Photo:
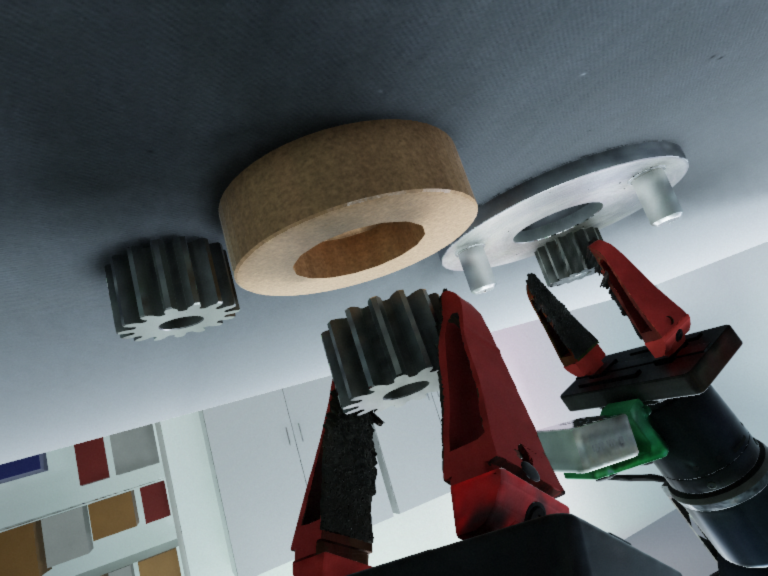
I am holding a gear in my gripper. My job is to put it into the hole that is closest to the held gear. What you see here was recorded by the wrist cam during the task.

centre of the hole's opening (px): (360, 252)
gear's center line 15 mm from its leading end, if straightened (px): (395, 363)
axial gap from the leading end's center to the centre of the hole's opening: 25 mm
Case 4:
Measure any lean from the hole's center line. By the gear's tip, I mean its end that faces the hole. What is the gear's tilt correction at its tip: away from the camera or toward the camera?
The tip needs 11.5° toward the camera.
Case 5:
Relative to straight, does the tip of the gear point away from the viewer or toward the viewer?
away
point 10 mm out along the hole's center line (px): (368, 279)
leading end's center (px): (381, 320)
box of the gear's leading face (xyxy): [320, 288, 440, 347]
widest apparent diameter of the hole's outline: 136 px
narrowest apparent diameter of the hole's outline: 42 px
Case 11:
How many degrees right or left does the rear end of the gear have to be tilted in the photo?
1.7° left.
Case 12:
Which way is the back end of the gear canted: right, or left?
It's canted right.
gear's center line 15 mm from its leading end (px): (395, 361)
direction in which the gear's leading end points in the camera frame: [-0.31, -0.86, 0.41]
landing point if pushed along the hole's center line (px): (360, 252)
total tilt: 11.7°
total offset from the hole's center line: 0 mm
